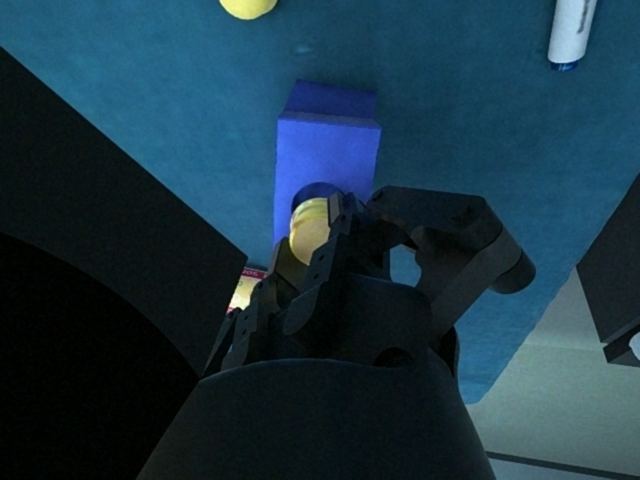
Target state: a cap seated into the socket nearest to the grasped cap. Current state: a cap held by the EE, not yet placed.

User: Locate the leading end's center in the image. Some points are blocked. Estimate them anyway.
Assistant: (319, 224)

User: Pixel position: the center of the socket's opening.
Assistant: (319, 209)

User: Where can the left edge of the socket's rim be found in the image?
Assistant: (290, 209)

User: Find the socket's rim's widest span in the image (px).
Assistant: 58 px

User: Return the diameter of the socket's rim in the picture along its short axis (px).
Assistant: 53 px

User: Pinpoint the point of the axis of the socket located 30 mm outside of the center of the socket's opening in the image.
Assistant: (319, 231)

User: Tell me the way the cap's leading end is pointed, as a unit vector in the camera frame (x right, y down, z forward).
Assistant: [0.01, -0.45, 0.89]

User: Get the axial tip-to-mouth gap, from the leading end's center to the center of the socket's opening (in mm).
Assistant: 14 mm

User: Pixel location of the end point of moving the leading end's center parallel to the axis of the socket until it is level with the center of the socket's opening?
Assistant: (319, 215)

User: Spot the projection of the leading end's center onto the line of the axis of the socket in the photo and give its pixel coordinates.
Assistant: (319, 218)

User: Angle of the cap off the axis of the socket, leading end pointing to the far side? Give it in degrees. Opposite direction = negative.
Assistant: -0.2

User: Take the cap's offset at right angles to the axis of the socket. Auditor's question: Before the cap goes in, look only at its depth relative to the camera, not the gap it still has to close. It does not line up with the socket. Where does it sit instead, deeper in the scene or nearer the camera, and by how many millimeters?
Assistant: Deeper in the scene, 4 mm

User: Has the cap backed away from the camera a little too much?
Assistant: Yes
